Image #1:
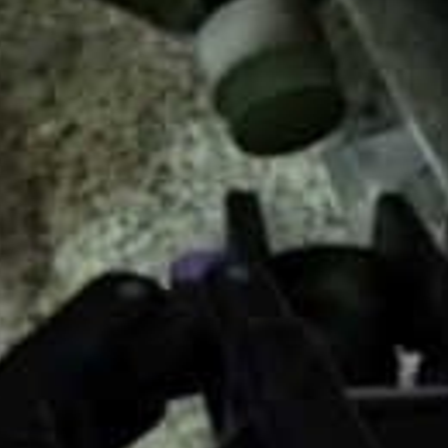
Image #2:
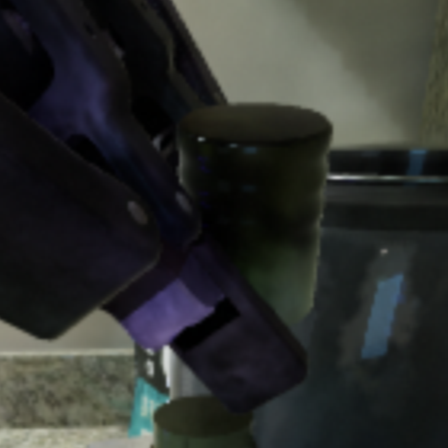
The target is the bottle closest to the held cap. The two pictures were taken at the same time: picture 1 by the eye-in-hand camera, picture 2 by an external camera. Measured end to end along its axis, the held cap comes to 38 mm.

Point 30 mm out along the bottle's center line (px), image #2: [201, 302]
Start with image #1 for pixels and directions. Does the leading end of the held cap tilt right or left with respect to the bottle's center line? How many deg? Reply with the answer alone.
Right, 14°
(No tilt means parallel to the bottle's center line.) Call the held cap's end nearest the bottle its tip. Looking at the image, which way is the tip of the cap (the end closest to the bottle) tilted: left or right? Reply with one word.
right
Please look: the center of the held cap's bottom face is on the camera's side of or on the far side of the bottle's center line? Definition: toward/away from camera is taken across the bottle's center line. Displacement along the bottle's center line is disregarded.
Far side
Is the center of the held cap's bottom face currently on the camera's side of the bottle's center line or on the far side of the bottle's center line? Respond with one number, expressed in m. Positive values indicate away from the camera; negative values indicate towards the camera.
0.0108
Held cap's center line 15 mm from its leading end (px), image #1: [326, 337]
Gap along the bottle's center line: 0.0315 m
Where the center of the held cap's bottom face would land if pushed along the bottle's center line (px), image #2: [245, 418]
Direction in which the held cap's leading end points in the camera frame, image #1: [0.00, -0.93, 0.37]
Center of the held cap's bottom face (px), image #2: [248, 298]
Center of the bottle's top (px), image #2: [203, 414]
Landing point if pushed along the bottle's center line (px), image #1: [282, 151]
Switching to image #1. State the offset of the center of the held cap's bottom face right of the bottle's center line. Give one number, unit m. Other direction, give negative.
-0.0041
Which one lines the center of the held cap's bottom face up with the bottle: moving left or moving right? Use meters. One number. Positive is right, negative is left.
0.0041
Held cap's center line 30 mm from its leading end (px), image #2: [252, 163]
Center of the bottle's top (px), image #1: [290, 123]
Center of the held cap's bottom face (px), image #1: [323, 271]
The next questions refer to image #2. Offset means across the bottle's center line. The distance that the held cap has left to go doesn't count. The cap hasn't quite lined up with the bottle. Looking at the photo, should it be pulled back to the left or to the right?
It should be pulled back to the left.
